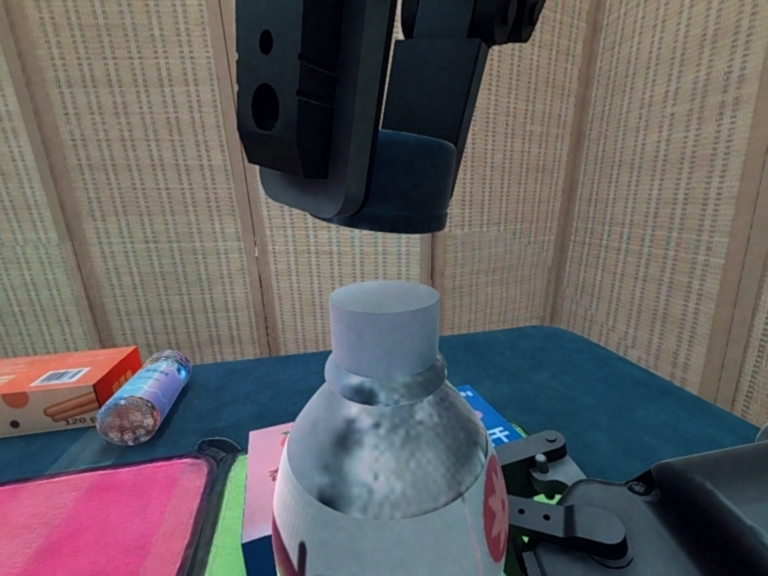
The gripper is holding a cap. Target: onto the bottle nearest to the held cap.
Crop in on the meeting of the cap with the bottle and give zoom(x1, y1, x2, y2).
zoom(230, 80, 500, 350)
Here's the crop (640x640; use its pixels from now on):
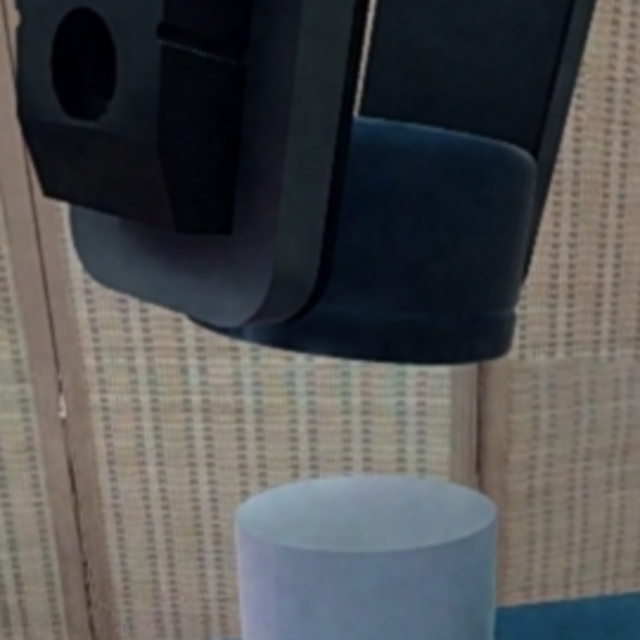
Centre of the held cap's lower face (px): x=349, y=330
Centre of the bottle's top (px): x=365, y=506
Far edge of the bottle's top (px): x=363, y=473
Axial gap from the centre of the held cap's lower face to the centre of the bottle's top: 17.8 mm
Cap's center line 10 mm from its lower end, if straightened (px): x=347, y=223
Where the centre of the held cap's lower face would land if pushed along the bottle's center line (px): x=351, y=503
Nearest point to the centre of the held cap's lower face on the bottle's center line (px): x=363, y=331
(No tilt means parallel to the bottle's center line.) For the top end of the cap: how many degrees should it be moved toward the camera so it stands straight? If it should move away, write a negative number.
-4.8°
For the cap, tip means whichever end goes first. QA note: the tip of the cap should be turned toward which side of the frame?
Right
